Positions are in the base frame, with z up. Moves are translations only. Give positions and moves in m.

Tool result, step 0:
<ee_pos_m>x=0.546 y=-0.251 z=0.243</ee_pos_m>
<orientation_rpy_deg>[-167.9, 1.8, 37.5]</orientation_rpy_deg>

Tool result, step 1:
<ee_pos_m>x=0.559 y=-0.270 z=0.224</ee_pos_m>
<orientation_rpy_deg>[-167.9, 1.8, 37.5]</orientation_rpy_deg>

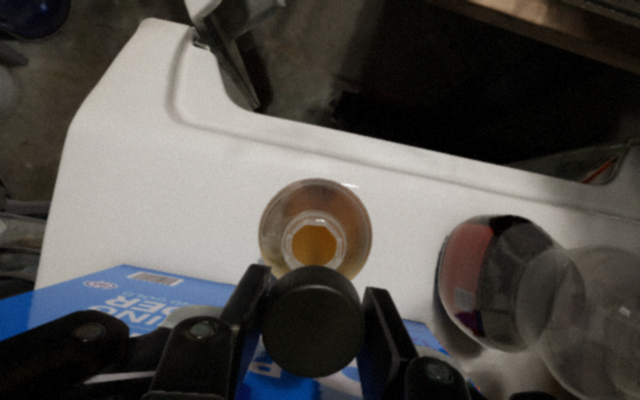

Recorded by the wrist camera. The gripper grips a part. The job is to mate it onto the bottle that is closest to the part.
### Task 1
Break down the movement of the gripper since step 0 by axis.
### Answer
x=0.013 y=-0.019 z=-0.019

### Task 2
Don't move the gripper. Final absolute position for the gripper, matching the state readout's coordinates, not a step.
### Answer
x=0.559 y=-0.270 z=0.224

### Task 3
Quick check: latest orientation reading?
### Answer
[-167.9, 1.8, 37.5]
